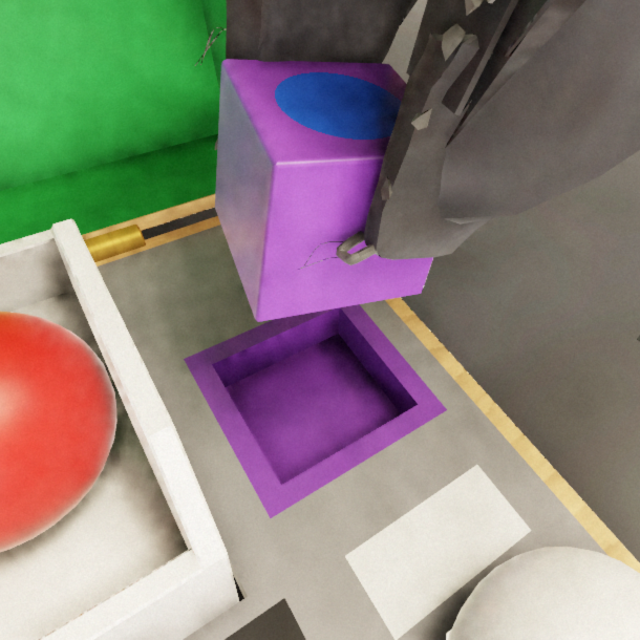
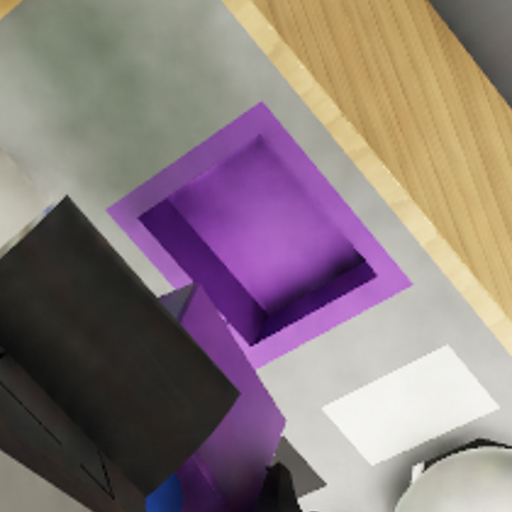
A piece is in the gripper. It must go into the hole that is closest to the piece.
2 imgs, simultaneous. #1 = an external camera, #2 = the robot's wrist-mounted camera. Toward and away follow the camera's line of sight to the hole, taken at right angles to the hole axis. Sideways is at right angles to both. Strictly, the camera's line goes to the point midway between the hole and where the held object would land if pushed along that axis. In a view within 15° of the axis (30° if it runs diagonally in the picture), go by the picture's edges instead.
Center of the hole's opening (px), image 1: (314,384)
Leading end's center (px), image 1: (316,251)
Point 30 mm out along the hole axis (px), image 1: (314,255)
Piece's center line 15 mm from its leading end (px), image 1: (333,156)
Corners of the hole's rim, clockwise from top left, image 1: (212,362), (340,306), (418,407), (280,485)
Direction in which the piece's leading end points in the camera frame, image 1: [-0.23, 0.76, 0.60]
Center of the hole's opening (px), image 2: (255,246)
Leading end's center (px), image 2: (171,379)
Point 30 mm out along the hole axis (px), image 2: (172,374)
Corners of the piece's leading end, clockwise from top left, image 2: (53,337), (199,277), (290,421), (145,471)
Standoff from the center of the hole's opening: 30.9 mm
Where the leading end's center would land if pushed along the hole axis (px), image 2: (257,246)
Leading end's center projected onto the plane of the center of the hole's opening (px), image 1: (316,384)

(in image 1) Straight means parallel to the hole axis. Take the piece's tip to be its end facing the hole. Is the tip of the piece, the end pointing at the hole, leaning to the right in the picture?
No

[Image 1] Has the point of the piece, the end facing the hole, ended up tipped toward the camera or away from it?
Toward the camera

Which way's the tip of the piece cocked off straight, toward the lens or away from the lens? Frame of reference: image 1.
Toward

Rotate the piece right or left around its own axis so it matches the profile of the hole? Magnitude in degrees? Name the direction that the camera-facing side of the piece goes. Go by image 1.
10° right

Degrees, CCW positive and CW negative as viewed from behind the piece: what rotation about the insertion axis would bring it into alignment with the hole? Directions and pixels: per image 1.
10°

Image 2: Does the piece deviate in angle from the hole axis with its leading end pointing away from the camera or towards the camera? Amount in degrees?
7° away

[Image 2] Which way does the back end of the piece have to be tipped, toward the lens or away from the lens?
Away from the lens
